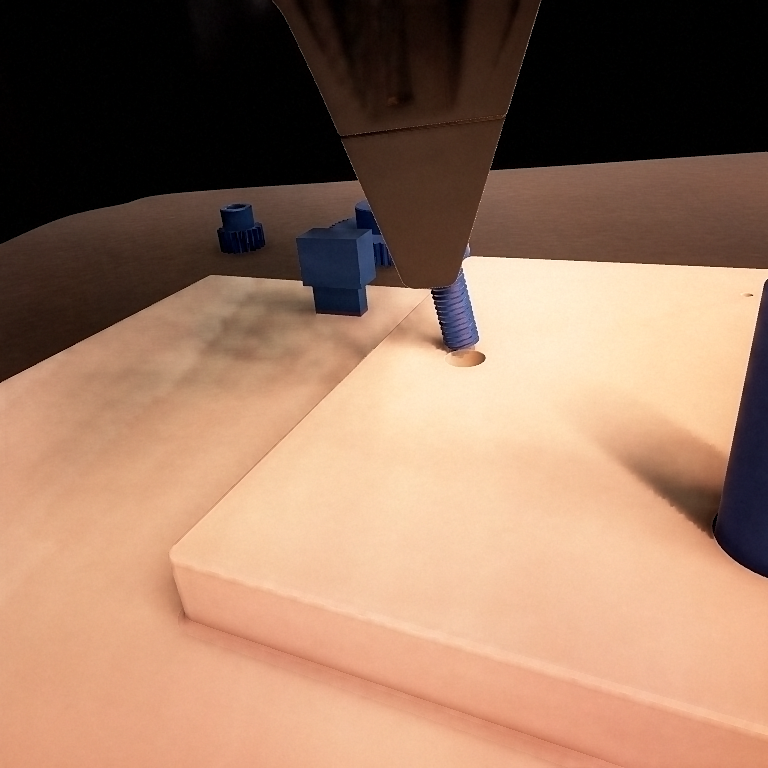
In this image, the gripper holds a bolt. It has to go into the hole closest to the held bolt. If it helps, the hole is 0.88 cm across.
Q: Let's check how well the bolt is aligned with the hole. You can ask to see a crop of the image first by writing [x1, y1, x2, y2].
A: [380, 260, 510, 390]
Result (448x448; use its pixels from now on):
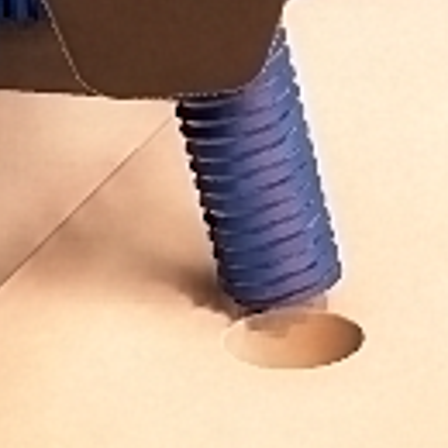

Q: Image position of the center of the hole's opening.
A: (293, 337)

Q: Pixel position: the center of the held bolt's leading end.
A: (282, 281)

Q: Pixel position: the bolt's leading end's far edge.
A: (281, 254)

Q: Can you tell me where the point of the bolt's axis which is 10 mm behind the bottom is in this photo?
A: (249, 147)

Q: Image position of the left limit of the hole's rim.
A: (223, 339)

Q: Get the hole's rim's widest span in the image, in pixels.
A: 138

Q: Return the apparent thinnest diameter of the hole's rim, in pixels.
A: 59

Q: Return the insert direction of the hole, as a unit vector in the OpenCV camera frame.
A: [0.08, 0.88, 0.46]

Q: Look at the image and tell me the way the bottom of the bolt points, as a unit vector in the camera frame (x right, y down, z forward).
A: [0.28, 0.84, 0.47]

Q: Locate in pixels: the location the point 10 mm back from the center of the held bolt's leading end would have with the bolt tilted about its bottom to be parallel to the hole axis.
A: (278, 140)

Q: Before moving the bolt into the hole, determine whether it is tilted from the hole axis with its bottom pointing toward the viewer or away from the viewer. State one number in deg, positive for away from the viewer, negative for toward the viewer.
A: 3

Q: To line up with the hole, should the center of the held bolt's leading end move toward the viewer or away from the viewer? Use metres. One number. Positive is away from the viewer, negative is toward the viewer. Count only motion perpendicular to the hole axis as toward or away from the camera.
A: -0.005

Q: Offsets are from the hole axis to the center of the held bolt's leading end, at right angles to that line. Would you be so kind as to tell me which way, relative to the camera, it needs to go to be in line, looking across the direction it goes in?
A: Toward the camera

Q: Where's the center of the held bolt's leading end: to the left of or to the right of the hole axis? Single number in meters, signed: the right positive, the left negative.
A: -0.001

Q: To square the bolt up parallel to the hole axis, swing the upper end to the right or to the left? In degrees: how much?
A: 11° right
